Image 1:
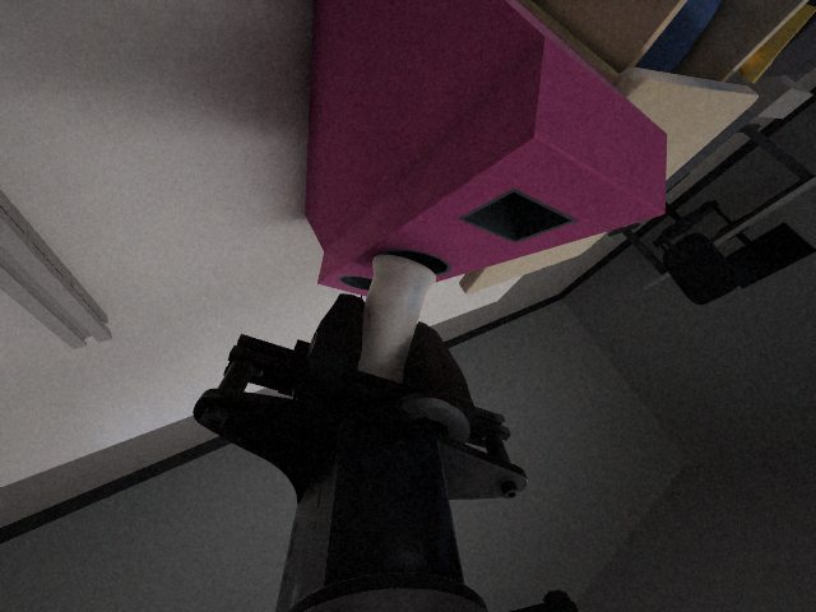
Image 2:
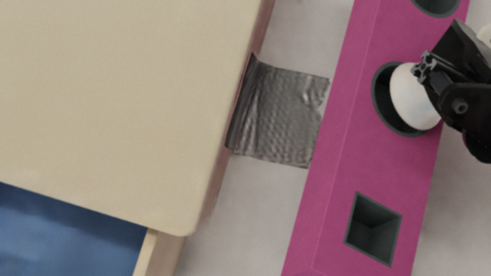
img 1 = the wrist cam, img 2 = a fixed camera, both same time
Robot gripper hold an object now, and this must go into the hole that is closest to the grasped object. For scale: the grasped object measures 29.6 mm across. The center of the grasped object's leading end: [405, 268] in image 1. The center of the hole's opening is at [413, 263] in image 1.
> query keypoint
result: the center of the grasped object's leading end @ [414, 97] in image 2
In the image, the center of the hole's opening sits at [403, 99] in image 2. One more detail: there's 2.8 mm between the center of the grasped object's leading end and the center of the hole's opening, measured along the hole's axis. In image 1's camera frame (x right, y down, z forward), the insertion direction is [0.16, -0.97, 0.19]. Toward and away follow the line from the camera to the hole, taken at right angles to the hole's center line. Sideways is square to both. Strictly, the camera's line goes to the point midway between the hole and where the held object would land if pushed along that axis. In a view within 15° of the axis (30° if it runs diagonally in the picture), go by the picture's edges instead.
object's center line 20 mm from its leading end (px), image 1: [391, 309]
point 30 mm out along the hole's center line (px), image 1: [402, 328]
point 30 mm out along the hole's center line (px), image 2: [448, 75]
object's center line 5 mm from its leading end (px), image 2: [422, 93]
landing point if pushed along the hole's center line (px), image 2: [410, 99]
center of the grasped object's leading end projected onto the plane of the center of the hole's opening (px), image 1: [406, 262]

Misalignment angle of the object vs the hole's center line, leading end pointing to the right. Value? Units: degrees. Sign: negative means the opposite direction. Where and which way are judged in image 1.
7

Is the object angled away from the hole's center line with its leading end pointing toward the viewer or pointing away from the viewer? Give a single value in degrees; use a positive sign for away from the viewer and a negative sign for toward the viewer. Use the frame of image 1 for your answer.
0

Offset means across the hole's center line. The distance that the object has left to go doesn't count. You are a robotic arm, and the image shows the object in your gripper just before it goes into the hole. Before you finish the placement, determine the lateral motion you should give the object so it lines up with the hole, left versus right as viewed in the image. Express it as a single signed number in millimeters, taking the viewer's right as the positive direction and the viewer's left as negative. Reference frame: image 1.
+3.5 mm

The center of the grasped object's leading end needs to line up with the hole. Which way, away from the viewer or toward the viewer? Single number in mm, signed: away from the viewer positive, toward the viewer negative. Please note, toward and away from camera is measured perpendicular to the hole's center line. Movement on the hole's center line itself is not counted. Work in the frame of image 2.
-3.3

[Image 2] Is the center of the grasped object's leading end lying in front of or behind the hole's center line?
behind

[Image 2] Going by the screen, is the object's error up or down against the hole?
The error is down on the screen.

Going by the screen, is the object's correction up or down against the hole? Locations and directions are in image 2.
The correction is up on the screen.
